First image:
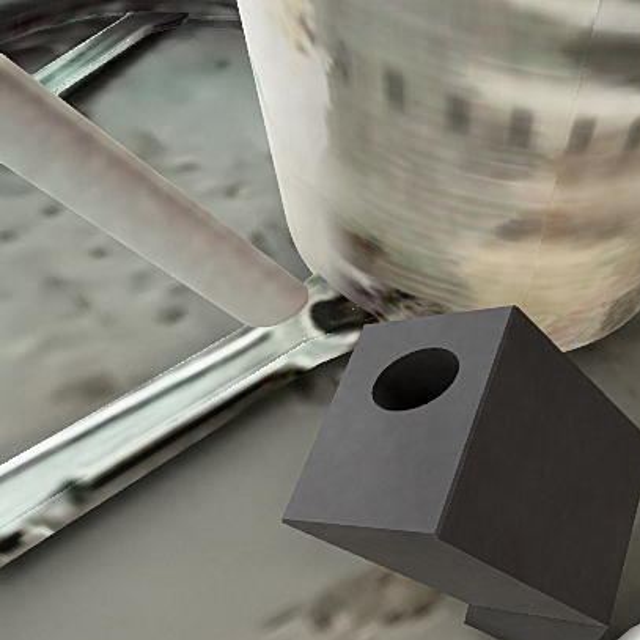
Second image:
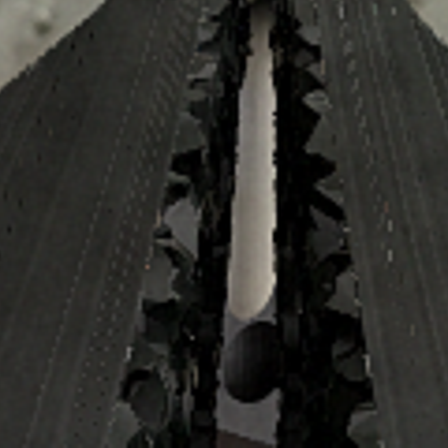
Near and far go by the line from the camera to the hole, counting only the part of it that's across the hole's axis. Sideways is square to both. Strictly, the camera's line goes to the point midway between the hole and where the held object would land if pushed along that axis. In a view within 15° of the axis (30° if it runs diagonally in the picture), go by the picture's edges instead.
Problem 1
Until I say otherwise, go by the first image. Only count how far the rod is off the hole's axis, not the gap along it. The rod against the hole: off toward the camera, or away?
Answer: away
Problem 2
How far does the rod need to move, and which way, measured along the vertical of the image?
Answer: 2.9 mm toward the top
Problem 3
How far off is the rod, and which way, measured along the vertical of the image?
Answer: 2.9 mm toward the bottom
